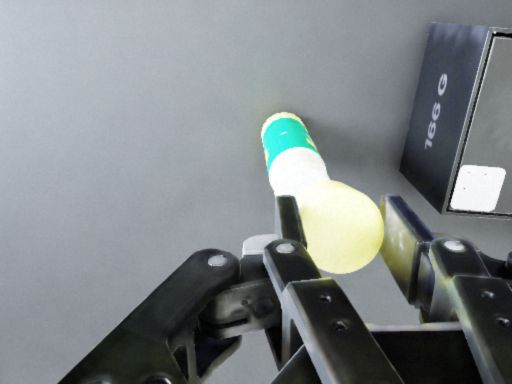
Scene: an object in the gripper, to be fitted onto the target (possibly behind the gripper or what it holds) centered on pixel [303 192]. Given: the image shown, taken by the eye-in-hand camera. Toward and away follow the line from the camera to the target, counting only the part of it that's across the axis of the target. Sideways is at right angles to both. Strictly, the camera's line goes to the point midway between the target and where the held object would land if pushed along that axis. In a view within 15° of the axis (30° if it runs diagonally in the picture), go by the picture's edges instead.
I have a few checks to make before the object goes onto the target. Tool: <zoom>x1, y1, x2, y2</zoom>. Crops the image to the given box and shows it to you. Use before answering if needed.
<zoom>230, 130, 380, 280</zoom>
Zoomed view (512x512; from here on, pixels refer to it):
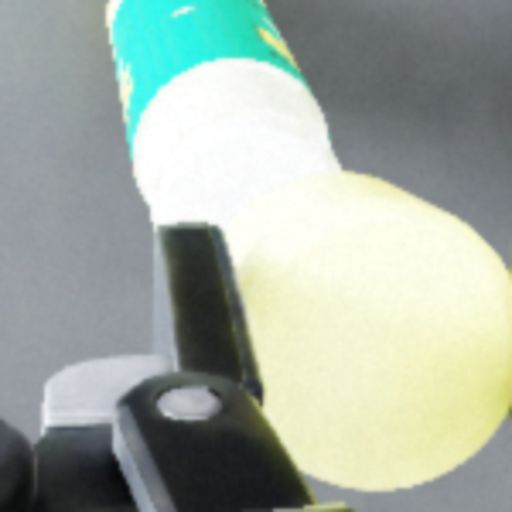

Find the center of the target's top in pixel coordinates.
x=252, y=214

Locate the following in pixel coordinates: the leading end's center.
x=332, y=300

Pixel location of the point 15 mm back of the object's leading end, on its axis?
x=355, y=323

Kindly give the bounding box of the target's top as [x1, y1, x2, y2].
[160, 127, 343, 297]

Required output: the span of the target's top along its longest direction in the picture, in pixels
184

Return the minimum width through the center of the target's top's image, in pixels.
168

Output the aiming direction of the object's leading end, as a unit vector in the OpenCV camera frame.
[-0.02, -0.11, 0.99]

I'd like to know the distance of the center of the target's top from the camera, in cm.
22.0 cm

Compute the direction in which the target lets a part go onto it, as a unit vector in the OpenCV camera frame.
[-0.03, -0.36, 0.93]

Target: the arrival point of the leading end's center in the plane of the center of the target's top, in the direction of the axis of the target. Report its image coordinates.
x=295, y=211

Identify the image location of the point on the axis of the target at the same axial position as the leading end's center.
x=282, y=302

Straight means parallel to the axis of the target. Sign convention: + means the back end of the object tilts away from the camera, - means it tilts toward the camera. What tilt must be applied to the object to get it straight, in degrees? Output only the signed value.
+14

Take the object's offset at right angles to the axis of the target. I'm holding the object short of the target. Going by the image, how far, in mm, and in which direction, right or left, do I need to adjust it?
5.6 mm, left

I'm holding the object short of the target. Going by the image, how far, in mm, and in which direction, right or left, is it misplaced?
5.6 mm, right
